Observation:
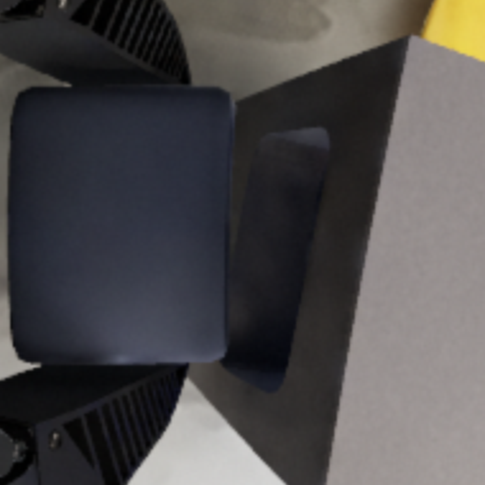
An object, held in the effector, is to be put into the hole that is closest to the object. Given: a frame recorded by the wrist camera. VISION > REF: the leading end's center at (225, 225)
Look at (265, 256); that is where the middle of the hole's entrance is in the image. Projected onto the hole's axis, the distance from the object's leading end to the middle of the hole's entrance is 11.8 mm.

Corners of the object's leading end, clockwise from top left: (237, 82), (230, 379), (219, 328), (225, 107)

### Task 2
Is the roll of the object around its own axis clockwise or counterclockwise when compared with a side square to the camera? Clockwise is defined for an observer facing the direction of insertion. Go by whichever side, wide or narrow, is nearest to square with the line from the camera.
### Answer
Clockwise

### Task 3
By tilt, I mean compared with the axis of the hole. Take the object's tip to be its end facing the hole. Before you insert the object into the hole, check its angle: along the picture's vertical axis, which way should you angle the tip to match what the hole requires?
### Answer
Down

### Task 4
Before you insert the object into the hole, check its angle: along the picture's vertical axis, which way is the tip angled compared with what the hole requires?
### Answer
Up
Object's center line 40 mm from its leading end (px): (63, 222)

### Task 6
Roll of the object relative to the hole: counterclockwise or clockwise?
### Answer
Clockwise
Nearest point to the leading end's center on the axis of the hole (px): (220, 248)
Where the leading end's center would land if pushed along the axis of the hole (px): (270, 234)

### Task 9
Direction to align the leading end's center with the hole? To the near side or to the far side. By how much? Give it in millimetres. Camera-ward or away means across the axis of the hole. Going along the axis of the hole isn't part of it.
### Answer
Far side, 0.2 mm

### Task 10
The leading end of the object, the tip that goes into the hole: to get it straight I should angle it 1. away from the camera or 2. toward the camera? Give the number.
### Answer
1

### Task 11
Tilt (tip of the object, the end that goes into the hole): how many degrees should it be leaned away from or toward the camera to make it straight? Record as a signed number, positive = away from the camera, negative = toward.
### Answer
12°
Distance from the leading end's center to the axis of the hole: 5.6 mm
